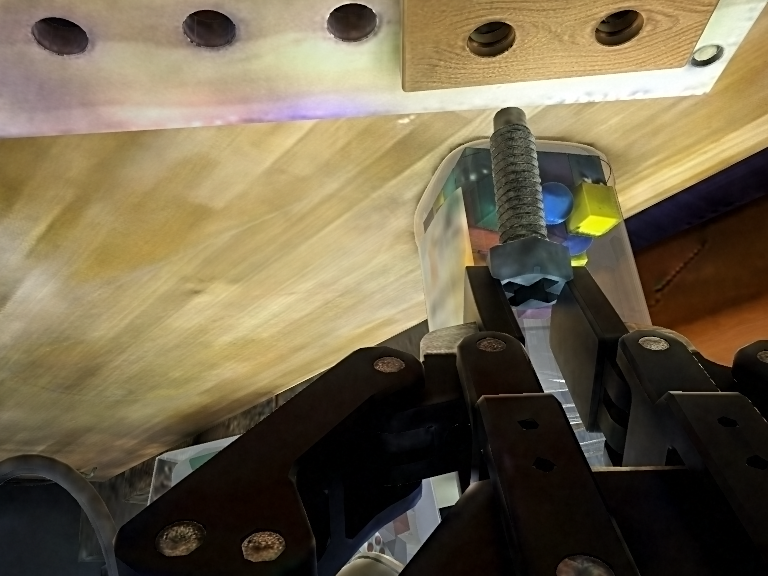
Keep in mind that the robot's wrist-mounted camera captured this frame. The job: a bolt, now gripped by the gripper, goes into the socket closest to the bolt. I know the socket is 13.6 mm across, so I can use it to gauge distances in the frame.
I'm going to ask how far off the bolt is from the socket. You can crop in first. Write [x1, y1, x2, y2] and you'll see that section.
[330, 0, 650, 320]
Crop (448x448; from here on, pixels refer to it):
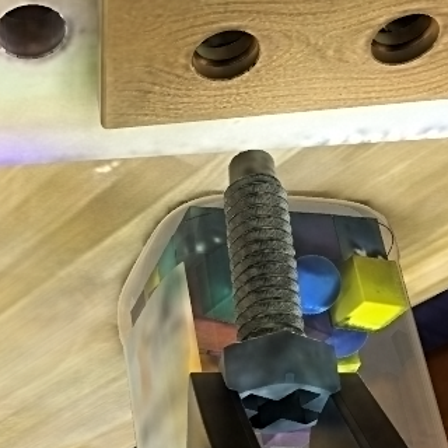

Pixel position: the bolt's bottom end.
[251, 162]

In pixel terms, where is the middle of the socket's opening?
[226, 56]

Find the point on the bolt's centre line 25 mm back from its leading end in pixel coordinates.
[263, 276]

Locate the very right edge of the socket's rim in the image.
[260, 47]

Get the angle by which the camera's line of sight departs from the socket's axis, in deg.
49

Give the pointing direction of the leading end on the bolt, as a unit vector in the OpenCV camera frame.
[-0.01, -0.89, 0.45]

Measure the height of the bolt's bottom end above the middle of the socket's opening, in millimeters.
30

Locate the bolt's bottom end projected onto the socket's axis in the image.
[251, 179]

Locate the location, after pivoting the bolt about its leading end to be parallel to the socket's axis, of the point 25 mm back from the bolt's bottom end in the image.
[275, 278]

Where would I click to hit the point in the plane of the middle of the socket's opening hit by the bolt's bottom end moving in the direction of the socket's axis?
[224, 37]

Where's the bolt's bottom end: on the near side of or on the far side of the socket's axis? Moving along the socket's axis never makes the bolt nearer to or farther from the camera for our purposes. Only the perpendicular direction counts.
near side

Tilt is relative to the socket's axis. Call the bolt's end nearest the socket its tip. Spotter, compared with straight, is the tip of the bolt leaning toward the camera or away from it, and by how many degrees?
Away from the camera, 3°

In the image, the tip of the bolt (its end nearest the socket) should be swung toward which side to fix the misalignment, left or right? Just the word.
left

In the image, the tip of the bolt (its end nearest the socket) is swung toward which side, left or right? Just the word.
right
